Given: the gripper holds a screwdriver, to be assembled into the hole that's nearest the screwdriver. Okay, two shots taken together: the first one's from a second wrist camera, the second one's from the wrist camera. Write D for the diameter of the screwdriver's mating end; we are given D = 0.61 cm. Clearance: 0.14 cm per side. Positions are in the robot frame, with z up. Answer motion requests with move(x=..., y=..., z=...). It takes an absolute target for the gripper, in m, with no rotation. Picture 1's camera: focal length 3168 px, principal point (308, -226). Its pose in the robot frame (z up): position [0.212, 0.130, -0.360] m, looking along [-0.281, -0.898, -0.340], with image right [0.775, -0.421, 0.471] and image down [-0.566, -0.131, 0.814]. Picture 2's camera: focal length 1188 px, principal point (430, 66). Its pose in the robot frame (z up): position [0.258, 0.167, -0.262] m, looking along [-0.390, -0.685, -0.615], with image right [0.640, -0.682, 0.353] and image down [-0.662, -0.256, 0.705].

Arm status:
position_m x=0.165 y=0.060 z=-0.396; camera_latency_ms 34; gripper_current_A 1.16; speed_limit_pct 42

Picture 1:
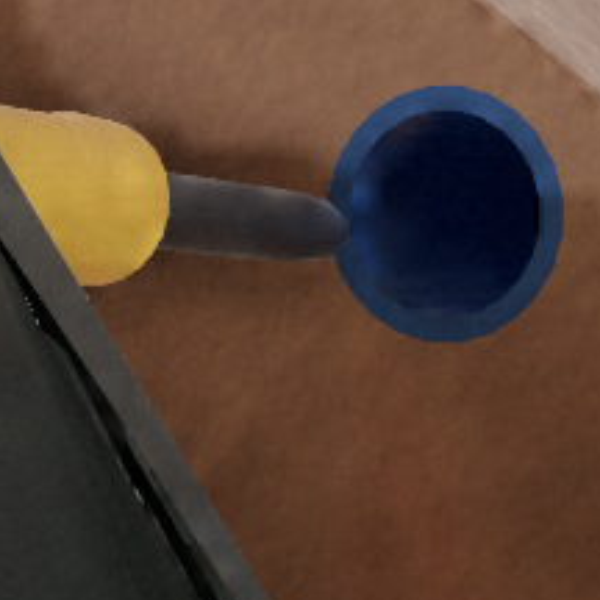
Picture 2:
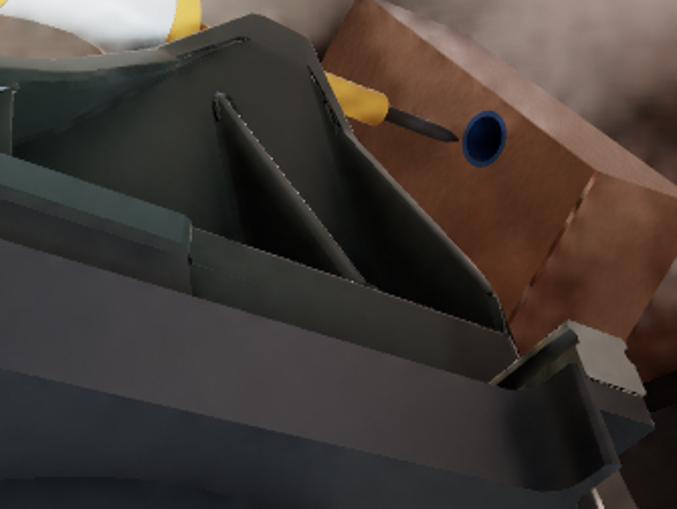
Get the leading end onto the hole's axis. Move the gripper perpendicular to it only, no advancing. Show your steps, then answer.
Now at x=0.165 y=0.060 z=-0.396
Move by x=0.003 y=0.000 z=0.001
x: 0.165 + 0.003 = 0.168
y: 0.060 + 0.000 = 0.060
z: -0.396 + 0.001 = -0.395
Final answer: move(x=0.168, y=0.060, z=-0.395)

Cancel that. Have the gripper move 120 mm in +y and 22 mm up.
move(x=0.165, y=0.180, z=-0.374)
